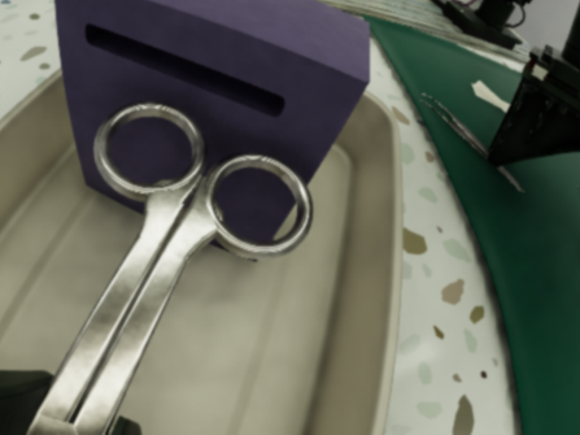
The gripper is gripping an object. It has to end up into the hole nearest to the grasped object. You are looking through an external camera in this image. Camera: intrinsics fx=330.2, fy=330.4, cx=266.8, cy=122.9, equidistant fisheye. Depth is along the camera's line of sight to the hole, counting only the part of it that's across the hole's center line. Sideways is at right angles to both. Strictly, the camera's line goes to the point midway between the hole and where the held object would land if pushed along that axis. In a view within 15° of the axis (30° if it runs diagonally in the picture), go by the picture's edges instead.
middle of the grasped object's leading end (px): [227, 135]
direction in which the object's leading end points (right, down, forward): [0.28, -0.61, 0.74]

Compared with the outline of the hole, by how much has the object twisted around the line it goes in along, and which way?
Clockwise, 5°.
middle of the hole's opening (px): [173, 66]
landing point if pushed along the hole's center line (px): [230, 129]

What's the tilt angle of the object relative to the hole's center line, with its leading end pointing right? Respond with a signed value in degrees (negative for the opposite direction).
+1

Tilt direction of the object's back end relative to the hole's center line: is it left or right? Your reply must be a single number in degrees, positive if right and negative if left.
-1

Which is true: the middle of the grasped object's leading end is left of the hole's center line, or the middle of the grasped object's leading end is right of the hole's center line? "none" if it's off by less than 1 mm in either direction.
right

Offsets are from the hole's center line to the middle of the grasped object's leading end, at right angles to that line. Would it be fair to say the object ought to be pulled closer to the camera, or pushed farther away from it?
pulled

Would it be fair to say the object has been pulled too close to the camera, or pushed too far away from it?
pushed
